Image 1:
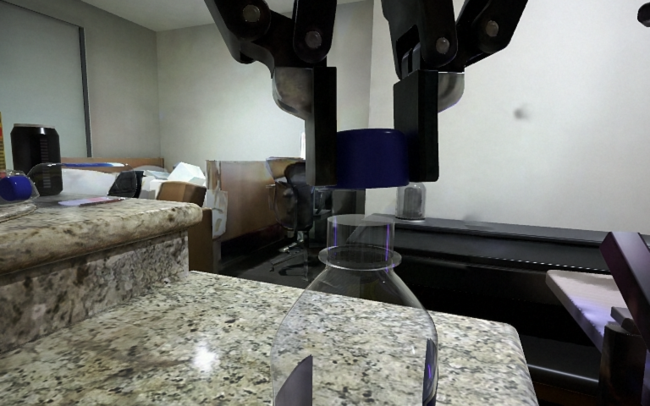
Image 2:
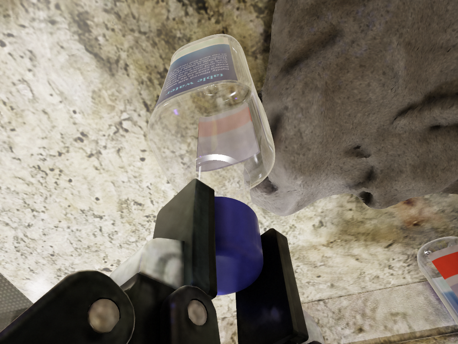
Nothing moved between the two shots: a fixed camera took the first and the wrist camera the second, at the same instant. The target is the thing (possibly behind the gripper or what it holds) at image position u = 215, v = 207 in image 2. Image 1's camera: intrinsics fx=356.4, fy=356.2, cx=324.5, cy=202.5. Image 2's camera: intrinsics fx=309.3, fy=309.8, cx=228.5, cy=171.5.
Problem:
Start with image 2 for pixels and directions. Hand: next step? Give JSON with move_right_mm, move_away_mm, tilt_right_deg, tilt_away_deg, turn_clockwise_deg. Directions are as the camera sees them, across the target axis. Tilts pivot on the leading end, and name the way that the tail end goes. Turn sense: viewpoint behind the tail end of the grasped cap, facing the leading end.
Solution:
{"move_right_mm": 0.0, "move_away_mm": 1.9, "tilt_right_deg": 0, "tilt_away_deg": -5, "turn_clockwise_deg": 0}
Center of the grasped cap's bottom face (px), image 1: (366, 186)
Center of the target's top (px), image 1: (360, 219)
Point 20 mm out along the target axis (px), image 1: (362, 166)
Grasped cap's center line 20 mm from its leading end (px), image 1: (364, 132)
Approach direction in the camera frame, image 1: [-0.02, 0.99, 0.13]
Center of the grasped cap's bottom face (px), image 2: (215, 226)
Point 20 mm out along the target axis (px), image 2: (216, 245)
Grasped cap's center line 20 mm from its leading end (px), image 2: (216, 275)
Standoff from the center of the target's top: 0.0126 m
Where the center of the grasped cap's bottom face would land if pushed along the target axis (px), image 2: (215, 204)
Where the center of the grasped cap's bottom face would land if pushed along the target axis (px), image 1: (364, 220)
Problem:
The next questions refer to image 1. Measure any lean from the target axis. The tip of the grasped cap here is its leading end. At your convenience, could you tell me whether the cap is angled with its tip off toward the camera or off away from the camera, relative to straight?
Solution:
Toward
